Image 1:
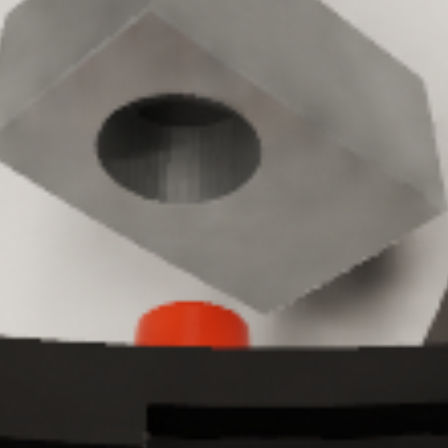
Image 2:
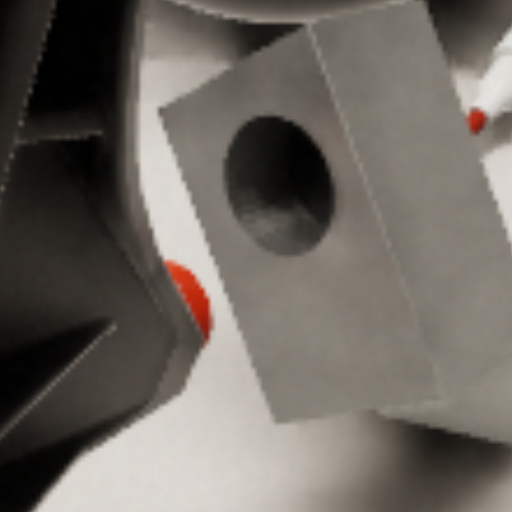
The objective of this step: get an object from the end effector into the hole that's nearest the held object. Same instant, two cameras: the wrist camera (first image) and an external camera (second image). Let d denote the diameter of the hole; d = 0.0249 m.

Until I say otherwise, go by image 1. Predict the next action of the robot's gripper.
Shift the object 3.3 mm to the left and 16.1 mm nearer to the camera. Then slide it straight in.

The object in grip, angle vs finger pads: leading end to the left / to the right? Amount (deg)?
Unclear from this view: probably between 14° left and 45° right. I'd look again from closer, or from another side.
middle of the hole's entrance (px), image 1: x=178, y=151
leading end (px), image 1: x=192, y=331
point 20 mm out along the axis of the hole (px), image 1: x=172, y=256
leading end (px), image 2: x=177, y=307
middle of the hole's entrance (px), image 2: x=276, y=187
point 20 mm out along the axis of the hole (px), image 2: x=195, y=216
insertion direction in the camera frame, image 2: [0.73, -0.30, 0.62]
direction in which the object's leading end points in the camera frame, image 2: [0.73, -0.31, 0.61]
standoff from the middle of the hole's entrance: 21.9 mm
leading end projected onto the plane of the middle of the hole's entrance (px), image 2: x=264, y=271
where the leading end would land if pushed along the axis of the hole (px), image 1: x=196, y=219
